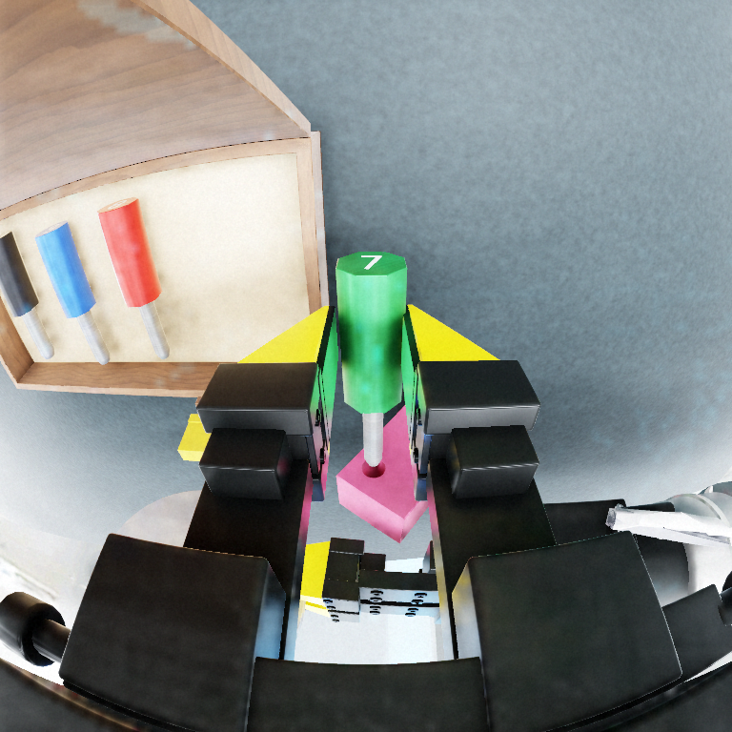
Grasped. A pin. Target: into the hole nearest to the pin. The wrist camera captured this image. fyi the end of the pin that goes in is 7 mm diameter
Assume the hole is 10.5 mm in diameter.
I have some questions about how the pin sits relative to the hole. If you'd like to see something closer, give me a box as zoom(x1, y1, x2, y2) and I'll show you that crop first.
zoom(280, 400, 440, 560)
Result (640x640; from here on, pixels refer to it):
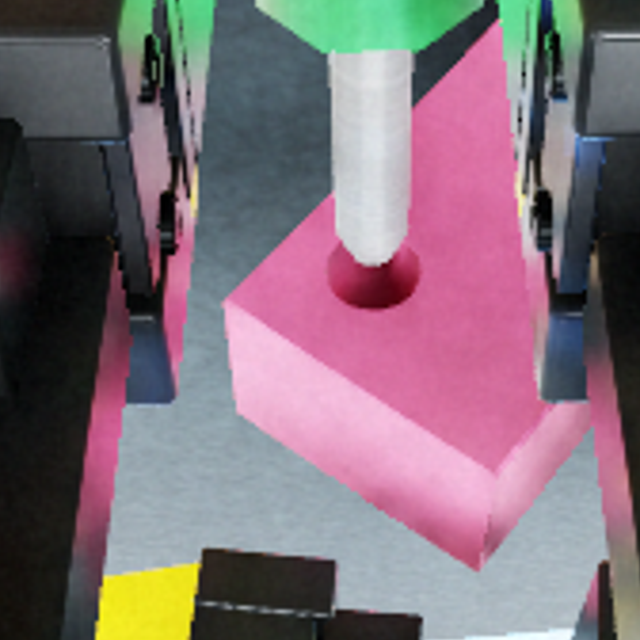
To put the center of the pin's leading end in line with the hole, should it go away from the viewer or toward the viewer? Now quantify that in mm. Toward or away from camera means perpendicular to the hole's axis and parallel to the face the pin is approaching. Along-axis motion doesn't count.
away, 8.9 mm
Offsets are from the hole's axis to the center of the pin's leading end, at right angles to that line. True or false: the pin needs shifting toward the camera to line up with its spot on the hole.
False
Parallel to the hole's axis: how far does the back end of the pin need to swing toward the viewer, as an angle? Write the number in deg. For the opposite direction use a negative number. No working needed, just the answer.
4
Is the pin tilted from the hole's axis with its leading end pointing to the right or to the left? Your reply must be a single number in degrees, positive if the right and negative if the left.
1
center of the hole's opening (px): (373, 270)
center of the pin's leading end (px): (372, 250)
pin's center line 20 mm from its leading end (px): (371, 107)
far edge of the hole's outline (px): (374, 232)
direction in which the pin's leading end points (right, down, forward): [0.02, 0.81, 0.59]
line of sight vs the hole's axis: 34°
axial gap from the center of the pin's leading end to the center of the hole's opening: 16.9 mm
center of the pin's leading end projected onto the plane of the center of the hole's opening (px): (370, 339)
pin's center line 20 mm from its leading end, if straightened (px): (375, 119)
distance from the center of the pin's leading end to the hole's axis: 8.9 mm
